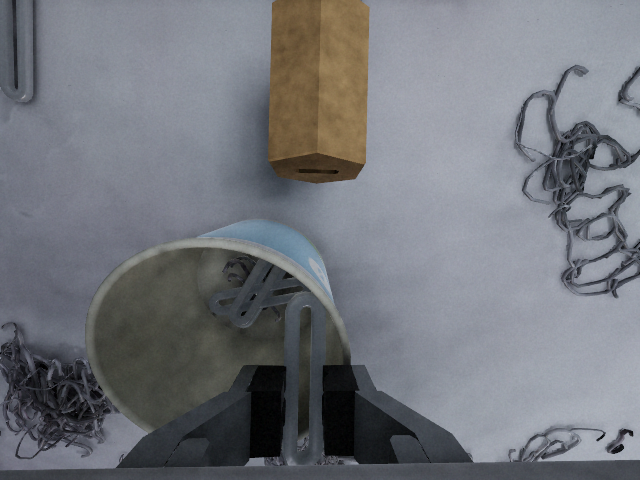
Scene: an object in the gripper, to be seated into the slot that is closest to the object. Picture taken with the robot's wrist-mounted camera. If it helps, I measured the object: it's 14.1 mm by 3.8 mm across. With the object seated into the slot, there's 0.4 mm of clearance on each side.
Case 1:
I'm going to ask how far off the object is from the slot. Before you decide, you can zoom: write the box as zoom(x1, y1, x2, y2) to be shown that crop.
zoom(130, 120, 480, 470)
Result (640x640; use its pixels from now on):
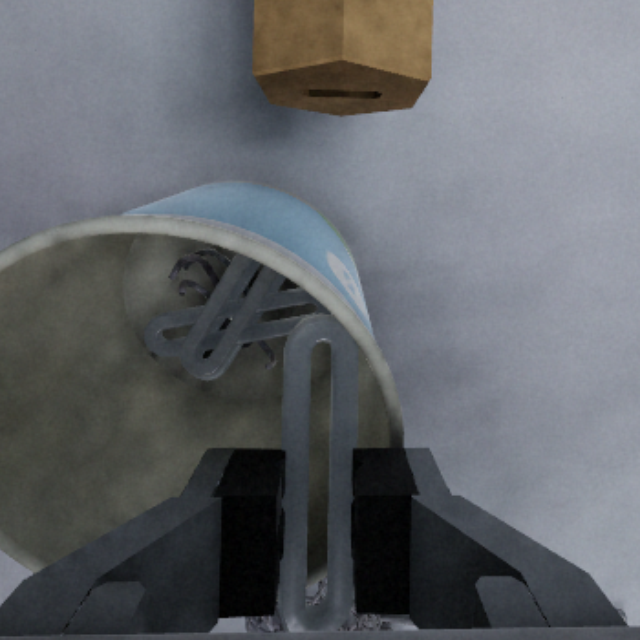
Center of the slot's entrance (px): [341, 94]
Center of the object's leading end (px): [322, 314]
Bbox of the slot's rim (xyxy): [301, 89, 381, 98]
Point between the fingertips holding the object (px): [319, 481]
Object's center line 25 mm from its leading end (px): [319, 447]

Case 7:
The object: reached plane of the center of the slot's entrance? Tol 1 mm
No
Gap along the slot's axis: 41.7 mm
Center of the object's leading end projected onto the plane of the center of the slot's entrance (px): [327, 94]
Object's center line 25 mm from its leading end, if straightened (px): [319, 446]

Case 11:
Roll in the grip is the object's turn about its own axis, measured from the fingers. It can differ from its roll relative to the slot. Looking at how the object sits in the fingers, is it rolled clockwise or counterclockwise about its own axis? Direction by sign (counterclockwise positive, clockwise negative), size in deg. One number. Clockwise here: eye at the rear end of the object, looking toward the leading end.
-11

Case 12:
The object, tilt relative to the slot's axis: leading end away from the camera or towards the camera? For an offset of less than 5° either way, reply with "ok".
ok

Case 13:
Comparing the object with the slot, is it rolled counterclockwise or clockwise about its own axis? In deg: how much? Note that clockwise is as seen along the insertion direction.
13° clockwise

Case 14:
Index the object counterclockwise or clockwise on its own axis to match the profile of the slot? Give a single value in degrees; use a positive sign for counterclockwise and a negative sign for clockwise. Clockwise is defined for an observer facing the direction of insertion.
13

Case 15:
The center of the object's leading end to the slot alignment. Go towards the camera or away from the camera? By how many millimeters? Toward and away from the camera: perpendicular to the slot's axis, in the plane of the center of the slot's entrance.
0.7 mm towards

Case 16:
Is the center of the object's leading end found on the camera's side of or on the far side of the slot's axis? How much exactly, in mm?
0.7 mm to the far side

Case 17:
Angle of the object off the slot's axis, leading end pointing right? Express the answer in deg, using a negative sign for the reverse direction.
0

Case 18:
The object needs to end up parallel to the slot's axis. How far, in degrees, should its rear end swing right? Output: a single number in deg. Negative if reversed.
0
